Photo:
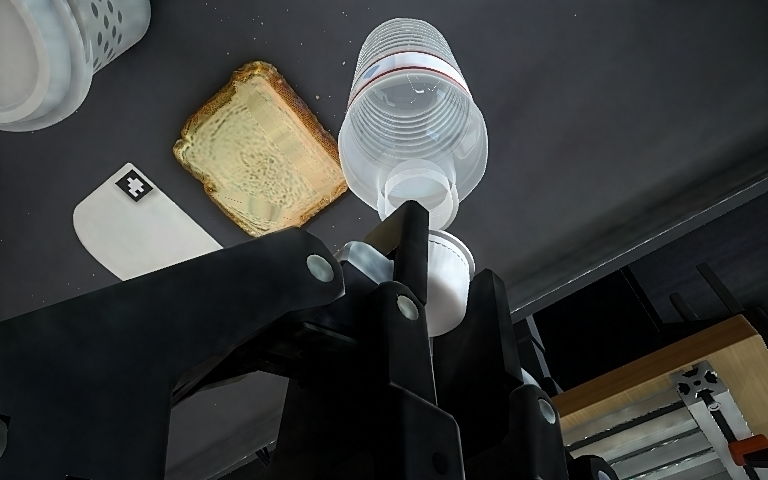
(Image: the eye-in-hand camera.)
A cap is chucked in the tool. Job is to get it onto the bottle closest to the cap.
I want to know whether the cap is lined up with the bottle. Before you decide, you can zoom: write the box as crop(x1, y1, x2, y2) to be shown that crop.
crop(310, 110, 550, 350)
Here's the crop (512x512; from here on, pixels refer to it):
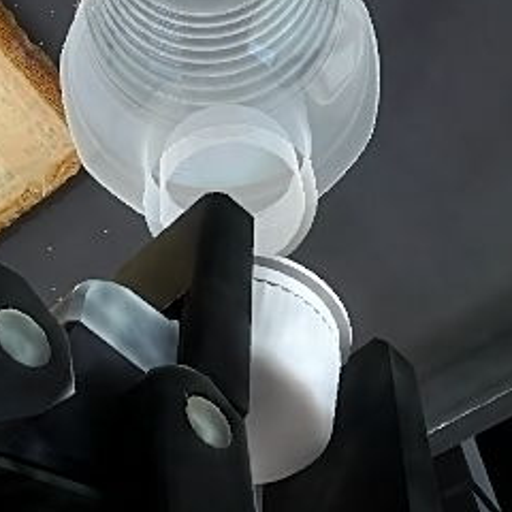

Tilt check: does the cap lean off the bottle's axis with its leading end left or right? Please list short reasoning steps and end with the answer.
Leading end at [246, 327]
10 mm back along its center line: [234, 381]
If it were straight, that would be at [251, 375]
The difference has a component of 18.3 px left
At about 8.11 px/mm, that's 18.3 / 8.11 = 2.3 mm
Its back end leans asin(2.3 / 10) = 13° that way, so its leading end points right
Answer: right

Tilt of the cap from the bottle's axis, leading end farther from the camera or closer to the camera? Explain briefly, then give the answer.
Leading end at [246, 327]
10 mm back along its center line: [234, 381]
If it were straight, that would be at [251, 375]
The difference has a component of 6.2 px farther from the camera
At about 6.36 px/mm, that's 6.2 / 6.36 = 1.0 mm
Its back end leans asin(1.0 / 10) = 6° that way, so its leading end points closer to the camera
Answer: closer

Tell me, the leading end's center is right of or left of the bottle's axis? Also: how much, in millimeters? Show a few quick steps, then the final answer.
Leading end at [246, 327], bottle at [232, 207]
Gap along the axis ≈ 28.2 mm
Pushed straight on, it lands at [234, 220]
Its miss has a component of 0.5 px right
Scale that way ≈ 6.57 px/mm
Offset = 0.5 / 6.57 = 0.1 mm
Answer: right, 0.1 mm

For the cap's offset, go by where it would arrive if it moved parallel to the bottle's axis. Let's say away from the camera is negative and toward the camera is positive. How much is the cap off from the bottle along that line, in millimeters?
-2.2 mm

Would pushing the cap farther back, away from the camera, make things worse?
Yes

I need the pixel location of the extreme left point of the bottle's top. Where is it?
[159, 216]

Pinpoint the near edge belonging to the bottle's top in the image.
[224, 142]

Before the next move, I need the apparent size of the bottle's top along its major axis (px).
145 px

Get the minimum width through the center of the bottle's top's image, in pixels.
125 px

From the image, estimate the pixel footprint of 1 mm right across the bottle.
6.6

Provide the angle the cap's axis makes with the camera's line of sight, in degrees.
43 degrees

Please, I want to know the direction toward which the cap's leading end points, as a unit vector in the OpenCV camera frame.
[0.21, -0.63, 0.74]
